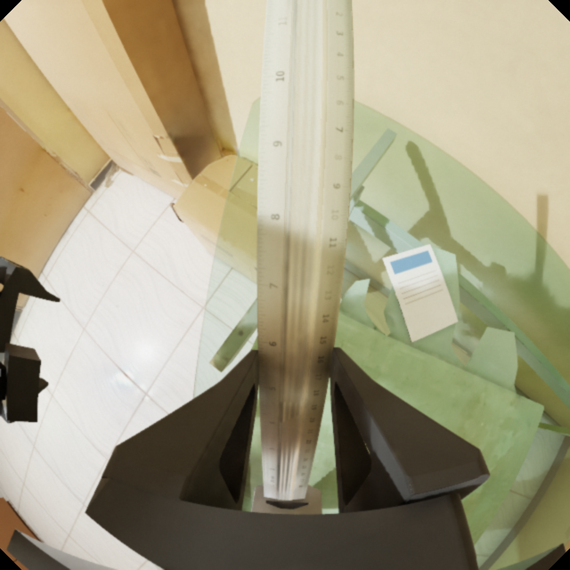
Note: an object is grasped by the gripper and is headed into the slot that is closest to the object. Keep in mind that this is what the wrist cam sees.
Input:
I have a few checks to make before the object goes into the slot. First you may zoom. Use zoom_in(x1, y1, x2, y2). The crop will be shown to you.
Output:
zoom_in(200, 420, 320, 540)
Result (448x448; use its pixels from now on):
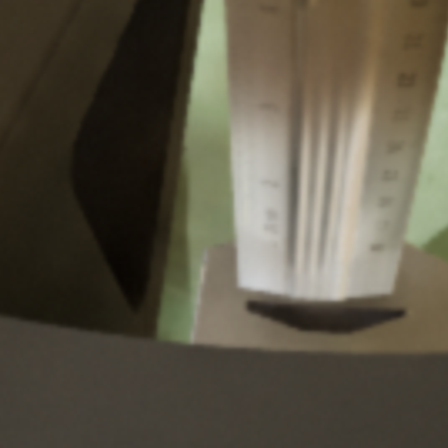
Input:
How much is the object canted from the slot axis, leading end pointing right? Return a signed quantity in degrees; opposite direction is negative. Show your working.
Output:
Leading end at (315, 293)
50 mm back along its center line: (324, 188)
If it were straight, that would be at (330, 179)
The difference has a component of 5.0 px left
At about 5.79 px/mm, that's 5.0 / 5.79 = 0.9 mm
Its tail end leans asin(0.9 / 50) = 1° that way, so its leading end points right
So: 1
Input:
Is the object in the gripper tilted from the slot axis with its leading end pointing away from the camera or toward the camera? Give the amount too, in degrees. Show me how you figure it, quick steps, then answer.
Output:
If it were straight, the object would be seen about 26° from end-on
It's seen about 23° from end-on
Its tail end leans 26 - 23 = 3° toward the camera, so its leading end points away from the camera
So: Away, 3 degrees
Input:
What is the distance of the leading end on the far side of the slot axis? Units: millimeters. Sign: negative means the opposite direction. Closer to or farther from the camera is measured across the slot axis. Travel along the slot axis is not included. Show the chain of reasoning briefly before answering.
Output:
Leading end at (315, 293), slot at (326, 319)
Gap along the axis ≈ 14.7 mm
Pushed straight in, it lands at (311, 319)
Its miss has a component of 2.1 px toward the camera
Scale that way ≈ 3.74 px/mm
Offset = 2.1 / 3.74 = 0.6 mm
So: -0.6
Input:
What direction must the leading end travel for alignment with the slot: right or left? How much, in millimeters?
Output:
Right, 3.1 mm
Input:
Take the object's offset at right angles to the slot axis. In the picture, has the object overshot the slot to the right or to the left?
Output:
It has overshot to the left.
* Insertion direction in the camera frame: [-0.05, 0.95, 0.32]
